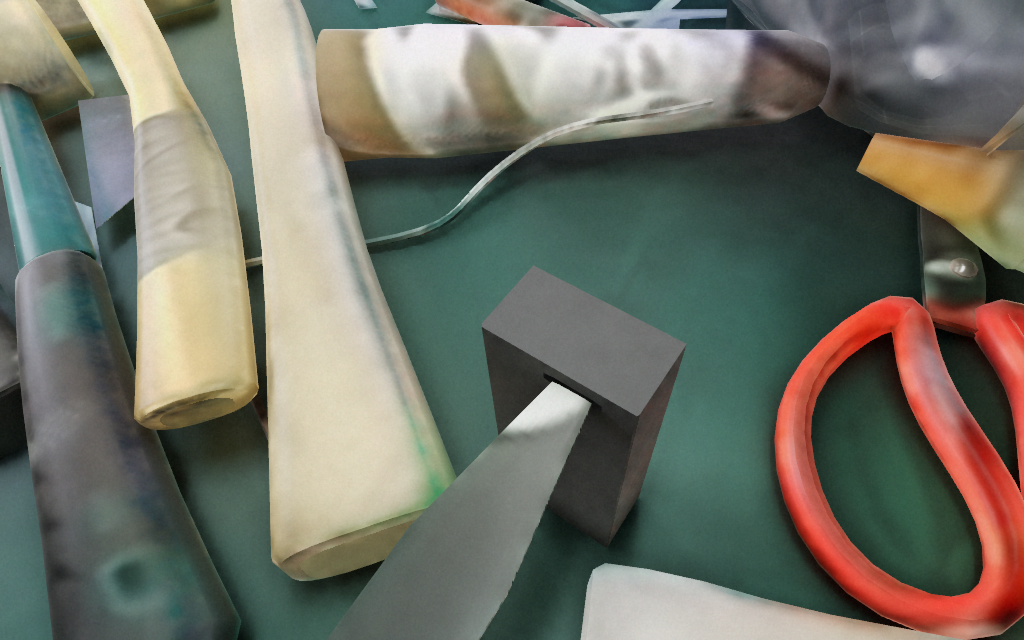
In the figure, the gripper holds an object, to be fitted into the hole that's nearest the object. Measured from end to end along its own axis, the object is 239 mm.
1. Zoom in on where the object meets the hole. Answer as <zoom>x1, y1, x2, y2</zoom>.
<zoom>430, 360, 670, 600</zoom>
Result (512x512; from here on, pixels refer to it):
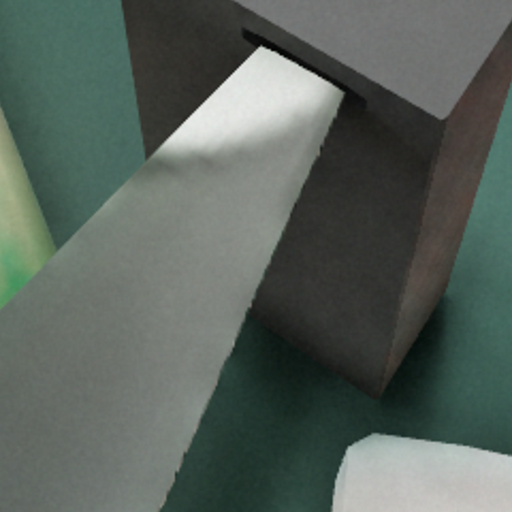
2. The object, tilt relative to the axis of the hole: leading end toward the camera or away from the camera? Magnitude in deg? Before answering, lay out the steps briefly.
Leading end at [302, 70]
30 mm back along its center line: [103, 389]
If it were straight, that would be at [79, 368]
The difference has a component of 2.8 px away from the camera
At about 2.43 px/mm, that's 2.8 / 2.43 = 1.2 mm
Its back end leans asin(1.2 / 30) = 2° that way, so its leading end points toward the camera
=> Toward, 2°
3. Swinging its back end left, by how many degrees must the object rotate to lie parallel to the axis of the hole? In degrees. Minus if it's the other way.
+4
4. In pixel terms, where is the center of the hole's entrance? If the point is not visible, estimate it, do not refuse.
[302, 69]
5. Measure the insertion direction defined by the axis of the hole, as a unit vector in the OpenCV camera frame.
[0.58, -0.68, 0.45]
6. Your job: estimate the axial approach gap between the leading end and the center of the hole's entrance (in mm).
0.1 mm
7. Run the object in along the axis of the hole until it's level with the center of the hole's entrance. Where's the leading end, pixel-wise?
[302, 69]
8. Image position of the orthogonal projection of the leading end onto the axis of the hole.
[302, 70]
